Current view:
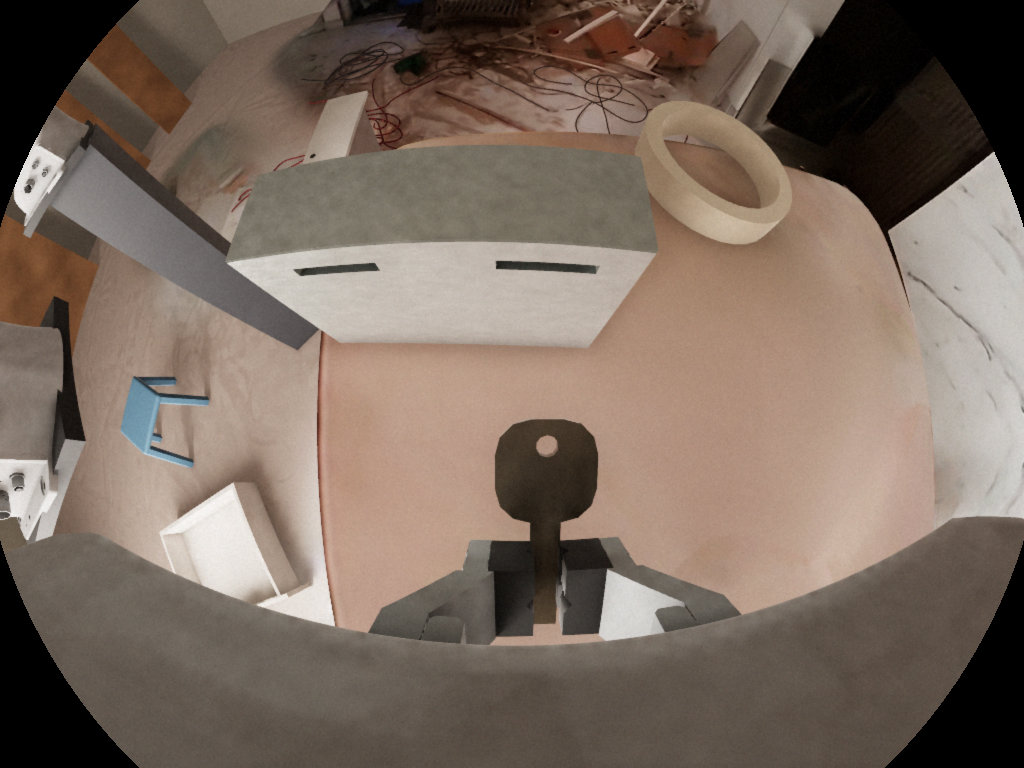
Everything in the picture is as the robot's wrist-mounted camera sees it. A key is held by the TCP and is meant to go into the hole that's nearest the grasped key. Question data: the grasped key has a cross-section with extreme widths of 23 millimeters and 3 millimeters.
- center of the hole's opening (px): (547, 266)
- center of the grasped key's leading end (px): (546, 418)
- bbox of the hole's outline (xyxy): [495, 260, 599, 274]
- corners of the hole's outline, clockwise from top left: (495, 260), (599, 265), (596, 274), (495, 269)
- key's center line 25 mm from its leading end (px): (545, 524)
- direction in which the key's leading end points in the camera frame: [0.00, -1.00, -0.01]
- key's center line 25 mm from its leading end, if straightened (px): (543, 530)
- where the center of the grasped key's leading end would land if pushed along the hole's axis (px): (548, 275)
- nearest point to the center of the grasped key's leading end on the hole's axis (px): (546, 416)

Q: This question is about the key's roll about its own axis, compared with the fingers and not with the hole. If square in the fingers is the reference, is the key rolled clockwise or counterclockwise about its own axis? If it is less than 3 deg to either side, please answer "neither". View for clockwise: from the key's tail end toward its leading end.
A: neither

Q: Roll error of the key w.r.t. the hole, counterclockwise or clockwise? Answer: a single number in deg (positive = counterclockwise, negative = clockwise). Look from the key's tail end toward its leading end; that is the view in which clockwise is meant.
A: 1

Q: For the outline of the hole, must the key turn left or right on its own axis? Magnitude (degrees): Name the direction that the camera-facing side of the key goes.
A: 1 deg right

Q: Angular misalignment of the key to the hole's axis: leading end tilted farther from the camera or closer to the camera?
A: closer

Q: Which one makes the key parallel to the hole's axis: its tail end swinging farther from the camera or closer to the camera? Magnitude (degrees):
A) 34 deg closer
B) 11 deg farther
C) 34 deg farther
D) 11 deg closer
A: D

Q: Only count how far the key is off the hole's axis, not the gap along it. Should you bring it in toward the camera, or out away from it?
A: In toward the camera

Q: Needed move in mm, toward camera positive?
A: 4 mm

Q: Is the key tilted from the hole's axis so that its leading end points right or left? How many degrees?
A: 1 deg left
